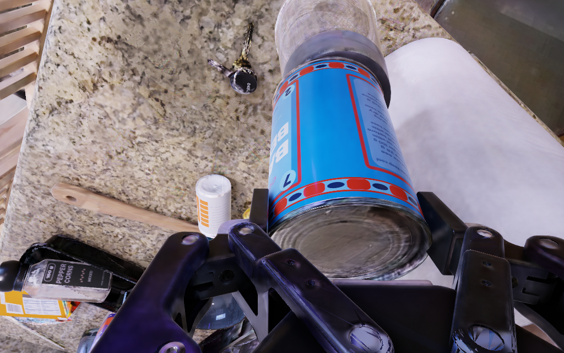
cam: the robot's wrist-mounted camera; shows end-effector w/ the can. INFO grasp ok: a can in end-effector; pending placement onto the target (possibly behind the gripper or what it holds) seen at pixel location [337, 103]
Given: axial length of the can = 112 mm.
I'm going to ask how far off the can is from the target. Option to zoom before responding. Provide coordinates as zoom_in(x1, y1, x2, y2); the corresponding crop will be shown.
zoom_in(220, 0, 510, 290)
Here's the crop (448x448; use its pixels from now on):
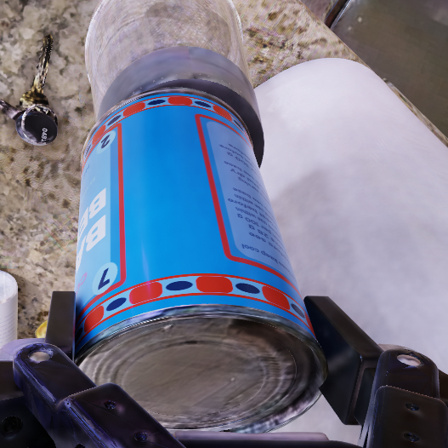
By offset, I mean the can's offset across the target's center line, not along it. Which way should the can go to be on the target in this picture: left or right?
right
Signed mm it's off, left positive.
7.6 mm
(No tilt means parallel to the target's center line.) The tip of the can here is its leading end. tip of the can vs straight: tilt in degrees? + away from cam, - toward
-6.2°
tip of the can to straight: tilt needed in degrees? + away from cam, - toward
+6.2°
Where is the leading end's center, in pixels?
(165, 167)
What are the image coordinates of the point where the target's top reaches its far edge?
(191, 225)
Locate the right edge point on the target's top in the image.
(265, 144)
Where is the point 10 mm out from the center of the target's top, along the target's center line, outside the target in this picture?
(183, 171)
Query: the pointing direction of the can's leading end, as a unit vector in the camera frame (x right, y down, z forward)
[0.02, -0.73, 0.68]
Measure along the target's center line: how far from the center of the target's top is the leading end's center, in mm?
5.0 mm
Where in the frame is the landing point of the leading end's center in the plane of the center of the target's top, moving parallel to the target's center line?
(164, 161)
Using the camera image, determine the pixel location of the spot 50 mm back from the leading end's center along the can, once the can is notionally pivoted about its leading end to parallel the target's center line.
(174, 235)
